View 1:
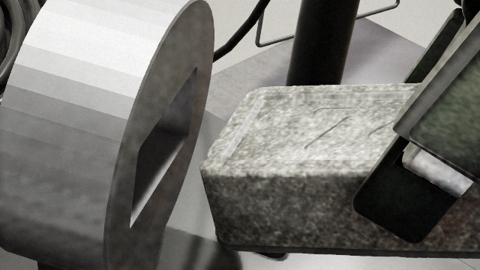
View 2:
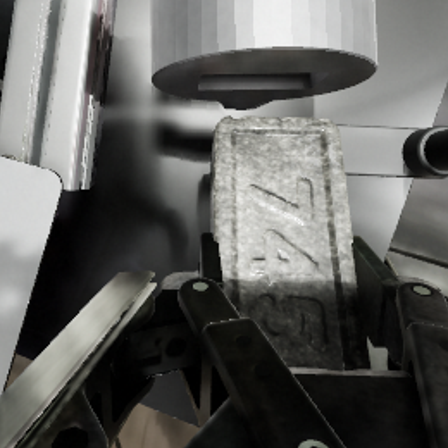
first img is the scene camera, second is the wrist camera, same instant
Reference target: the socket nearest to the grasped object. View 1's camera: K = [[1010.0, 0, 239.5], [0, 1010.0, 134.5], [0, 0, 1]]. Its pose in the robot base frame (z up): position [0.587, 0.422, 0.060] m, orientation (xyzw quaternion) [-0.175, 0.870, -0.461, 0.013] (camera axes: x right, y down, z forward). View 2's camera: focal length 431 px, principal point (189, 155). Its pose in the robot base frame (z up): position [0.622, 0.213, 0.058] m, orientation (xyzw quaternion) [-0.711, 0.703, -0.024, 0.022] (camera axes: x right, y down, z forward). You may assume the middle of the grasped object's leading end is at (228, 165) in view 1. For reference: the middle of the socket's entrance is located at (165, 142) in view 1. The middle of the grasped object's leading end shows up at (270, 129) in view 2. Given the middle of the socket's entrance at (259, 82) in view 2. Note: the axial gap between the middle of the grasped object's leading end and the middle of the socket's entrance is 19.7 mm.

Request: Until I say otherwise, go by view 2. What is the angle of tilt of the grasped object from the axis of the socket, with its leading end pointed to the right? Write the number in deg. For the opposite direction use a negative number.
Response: -2
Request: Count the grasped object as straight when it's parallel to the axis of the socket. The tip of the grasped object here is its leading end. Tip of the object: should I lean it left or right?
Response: Right.
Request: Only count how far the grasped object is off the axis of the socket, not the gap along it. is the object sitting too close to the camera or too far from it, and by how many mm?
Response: too far from the camera, 5.9 mm
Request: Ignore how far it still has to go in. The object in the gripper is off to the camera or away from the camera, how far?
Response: Away from the camera, 5.9 mm.
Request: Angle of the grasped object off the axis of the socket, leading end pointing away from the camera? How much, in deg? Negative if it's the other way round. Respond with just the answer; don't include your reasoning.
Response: 21
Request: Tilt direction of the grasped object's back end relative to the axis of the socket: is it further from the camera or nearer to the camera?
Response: nearer
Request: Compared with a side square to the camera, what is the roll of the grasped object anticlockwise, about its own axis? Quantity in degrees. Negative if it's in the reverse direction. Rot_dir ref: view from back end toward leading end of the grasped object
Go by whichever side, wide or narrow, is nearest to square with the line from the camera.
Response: -10
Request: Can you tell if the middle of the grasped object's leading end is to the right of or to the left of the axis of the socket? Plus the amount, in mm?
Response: 3.9 mm right
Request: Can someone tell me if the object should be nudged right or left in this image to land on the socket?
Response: It should be nudged left.
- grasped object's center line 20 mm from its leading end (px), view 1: (288, 165)
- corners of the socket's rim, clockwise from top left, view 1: (198, 63), (188, 136), (129, 229), (137, 151)
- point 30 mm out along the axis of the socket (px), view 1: (257, 170)
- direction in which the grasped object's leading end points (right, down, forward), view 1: [-0.92, 0.02, 0.39]
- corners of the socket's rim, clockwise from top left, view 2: (198, 74), (332, 72), (311, 88), (197, 90)
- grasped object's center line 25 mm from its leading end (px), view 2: (273, 182)
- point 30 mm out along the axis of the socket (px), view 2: (261, 152)
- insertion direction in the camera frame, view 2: [-0.02, -1.00, 0.07]
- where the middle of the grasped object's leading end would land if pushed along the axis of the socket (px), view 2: (269, 84)
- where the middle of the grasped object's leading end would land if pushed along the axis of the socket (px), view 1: (169, 147)
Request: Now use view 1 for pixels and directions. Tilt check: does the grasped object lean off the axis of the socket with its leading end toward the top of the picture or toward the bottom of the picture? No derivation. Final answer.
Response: down
